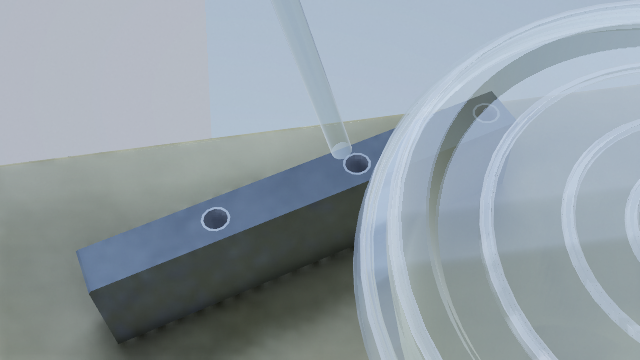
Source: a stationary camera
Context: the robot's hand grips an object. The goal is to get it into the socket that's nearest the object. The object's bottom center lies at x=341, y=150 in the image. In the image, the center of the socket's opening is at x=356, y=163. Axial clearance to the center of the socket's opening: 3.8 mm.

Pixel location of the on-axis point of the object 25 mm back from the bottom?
x=321, y=96
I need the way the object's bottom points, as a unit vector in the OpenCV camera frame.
[0.23, 0.53, 0.82]
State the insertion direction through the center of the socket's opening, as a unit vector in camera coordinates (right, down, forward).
[0.04, 0.61, 0.79]
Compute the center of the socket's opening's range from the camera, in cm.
21.6 cm
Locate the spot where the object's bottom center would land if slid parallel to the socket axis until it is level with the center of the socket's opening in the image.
x=341, y=159
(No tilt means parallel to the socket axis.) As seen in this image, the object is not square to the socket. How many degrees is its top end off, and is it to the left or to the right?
11 degrees, to the left
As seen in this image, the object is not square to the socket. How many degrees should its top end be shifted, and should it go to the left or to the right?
11 degrees, to the right
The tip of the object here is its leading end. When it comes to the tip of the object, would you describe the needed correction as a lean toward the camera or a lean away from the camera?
Toward
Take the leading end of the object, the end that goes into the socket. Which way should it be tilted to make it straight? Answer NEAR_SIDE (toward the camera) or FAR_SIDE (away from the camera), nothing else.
NEAR_SIDE
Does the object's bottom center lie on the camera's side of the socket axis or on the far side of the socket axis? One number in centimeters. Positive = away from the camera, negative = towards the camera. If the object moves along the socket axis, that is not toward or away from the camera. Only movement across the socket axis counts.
0.2
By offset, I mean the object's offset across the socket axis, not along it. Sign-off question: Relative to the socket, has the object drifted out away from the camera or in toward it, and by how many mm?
Out away from the camera, 2 mm
